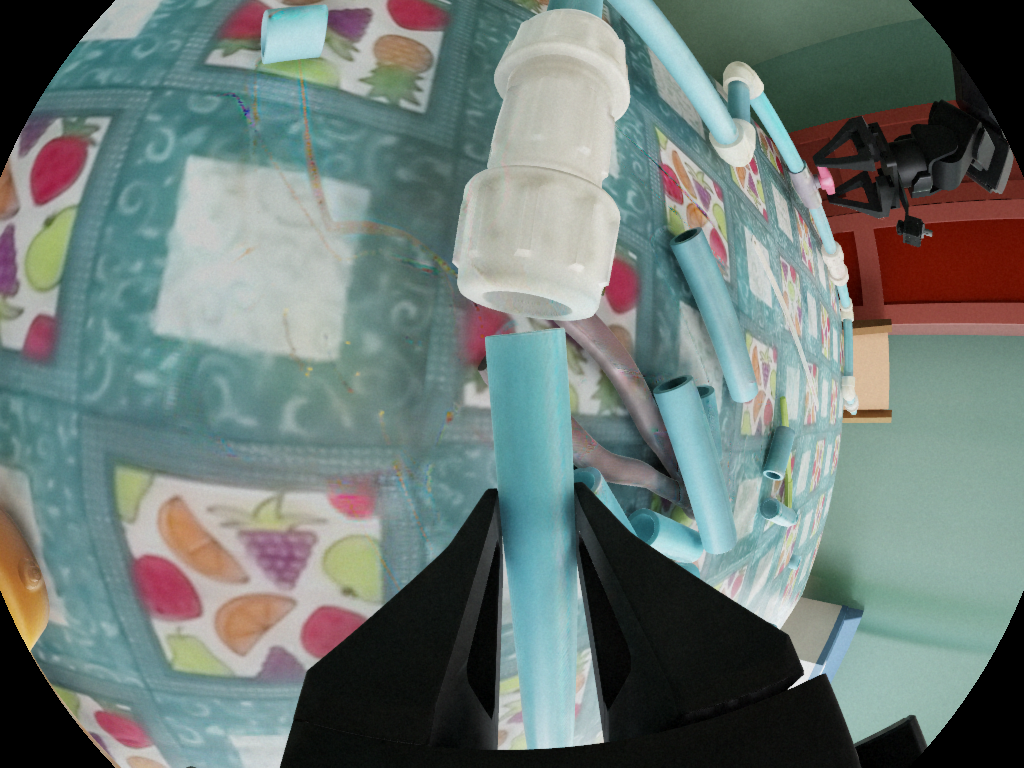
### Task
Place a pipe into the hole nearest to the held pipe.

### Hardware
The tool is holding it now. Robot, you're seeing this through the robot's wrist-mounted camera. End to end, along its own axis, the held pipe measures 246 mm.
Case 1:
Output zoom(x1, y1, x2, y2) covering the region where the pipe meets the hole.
zoom(380, 260, 730, 610)
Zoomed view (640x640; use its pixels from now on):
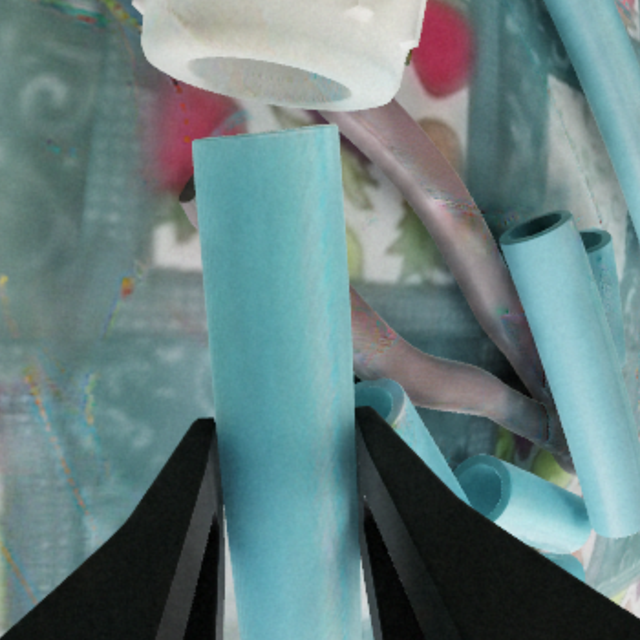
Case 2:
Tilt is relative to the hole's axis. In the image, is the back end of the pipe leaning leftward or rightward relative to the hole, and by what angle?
Rightward, 14°
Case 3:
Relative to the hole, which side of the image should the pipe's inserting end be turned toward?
Right
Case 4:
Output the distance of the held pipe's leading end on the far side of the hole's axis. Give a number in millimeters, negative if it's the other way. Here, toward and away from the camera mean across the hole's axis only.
6
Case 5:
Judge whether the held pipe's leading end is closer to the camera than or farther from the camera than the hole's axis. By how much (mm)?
6 mm farther
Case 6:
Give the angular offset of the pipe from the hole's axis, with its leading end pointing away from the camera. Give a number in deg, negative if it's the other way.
-7
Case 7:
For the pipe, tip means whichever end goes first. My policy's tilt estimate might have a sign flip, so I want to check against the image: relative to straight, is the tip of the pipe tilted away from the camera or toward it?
The tip is tilted toward the camera.
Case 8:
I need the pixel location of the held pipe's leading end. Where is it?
(264, 127)
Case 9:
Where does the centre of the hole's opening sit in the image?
(268, 82)
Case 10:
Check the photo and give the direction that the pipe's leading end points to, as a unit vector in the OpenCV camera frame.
[-0.08, -0.99, -0.11]
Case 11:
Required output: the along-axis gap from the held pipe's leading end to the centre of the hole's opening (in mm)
5
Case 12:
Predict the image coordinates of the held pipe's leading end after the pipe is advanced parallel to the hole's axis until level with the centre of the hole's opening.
(270, 92)
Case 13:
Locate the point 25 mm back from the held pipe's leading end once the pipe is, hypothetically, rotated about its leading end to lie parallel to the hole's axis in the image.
(234, 301)
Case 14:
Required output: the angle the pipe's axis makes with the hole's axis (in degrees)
16
